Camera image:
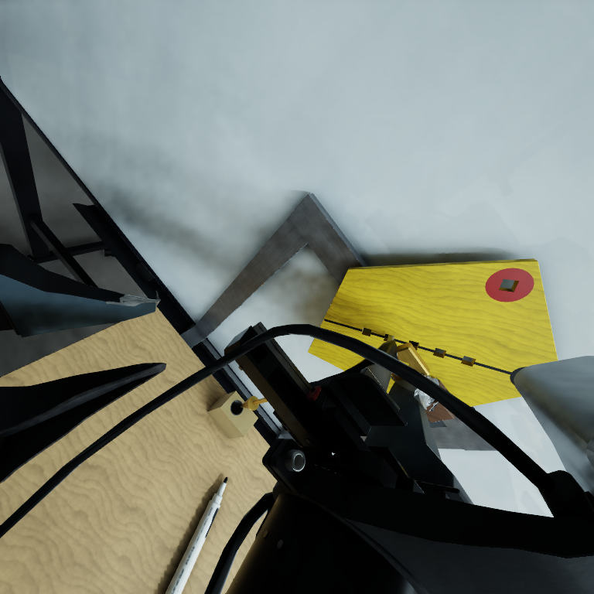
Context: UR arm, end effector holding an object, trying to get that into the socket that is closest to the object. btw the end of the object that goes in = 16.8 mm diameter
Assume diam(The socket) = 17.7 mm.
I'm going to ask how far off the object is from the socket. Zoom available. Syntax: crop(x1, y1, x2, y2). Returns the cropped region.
crop(190, 350, 290, 450)
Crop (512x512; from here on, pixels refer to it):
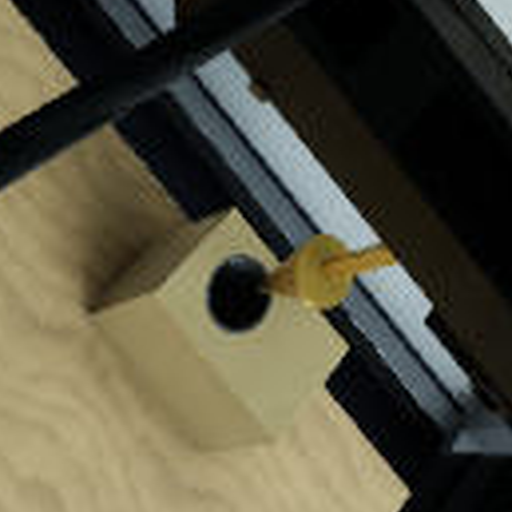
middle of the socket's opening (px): (239, 293)
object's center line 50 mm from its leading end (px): (359, 261)
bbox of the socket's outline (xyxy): [208, 258, 270, 330]
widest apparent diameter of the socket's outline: 73 px
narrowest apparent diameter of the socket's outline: 61 px
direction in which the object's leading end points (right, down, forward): [-0.63, 0.44, 0.64]
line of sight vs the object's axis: 28°
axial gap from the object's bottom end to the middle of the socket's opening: 0.008 m
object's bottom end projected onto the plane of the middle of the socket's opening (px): (247, 291)
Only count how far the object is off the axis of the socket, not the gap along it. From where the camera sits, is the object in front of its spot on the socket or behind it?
behind
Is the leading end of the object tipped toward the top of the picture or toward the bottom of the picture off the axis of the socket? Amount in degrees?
up, 1°
